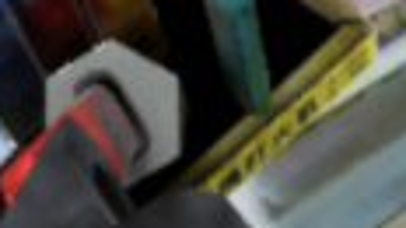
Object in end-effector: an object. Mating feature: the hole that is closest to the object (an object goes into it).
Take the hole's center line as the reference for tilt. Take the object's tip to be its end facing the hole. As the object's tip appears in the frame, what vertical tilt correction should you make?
Tip tilted down
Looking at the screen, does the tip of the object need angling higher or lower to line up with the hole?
Lower
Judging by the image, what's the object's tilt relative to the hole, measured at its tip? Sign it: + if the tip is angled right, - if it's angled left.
4°
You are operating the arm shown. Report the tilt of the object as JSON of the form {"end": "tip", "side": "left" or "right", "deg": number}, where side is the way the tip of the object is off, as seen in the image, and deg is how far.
{"end": "tip", "side": "right", "deg": 4}
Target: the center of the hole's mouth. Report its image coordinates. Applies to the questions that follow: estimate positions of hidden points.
[112, 116]
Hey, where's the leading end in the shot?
[110, 118]
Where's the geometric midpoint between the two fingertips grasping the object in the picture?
[59, 148]
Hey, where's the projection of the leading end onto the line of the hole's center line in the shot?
[110, 117]
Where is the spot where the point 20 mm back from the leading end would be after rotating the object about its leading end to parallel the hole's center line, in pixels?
[103, 123]
